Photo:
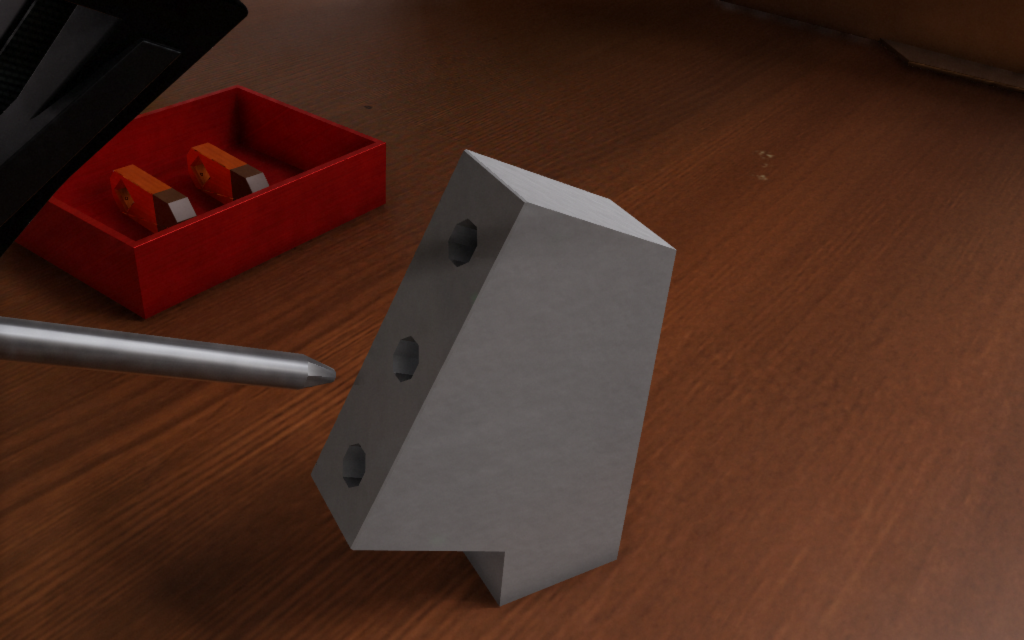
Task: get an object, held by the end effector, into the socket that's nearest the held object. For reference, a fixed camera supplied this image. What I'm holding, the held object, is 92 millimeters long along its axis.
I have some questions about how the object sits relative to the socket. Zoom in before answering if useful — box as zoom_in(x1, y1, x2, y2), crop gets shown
zoom_in(90, 160, 440, 510)
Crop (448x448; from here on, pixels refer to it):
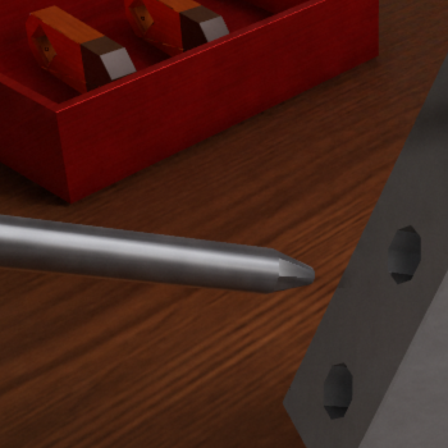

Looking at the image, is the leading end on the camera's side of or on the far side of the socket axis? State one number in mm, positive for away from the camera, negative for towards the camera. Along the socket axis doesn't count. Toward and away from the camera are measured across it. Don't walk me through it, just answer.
+5.3

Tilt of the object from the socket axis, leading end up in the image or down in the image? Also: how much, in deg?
1 degree up

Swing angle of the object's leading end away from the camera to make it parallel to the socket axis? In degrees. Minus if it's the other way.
0

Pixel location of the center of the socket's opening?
(404, 254)

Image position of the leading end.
(311, 276)

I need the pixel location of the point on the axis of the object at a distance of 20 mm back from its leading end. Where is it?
(190, 262)

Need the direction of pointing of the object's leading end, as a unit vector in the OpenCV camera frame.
[0.76, 0.13, 0.64]

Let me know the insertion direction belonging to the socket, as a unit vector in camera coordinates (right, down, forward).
[0.75, 0.16, 0.64]

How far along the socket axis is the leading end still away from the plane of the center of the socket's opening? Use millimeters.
12.7 mm

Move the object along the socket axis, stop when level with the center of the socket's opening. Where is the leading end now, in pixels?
(380, 286)

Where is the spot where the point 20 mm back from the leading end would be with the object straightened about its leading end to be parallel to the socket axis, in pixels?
(191, 259)
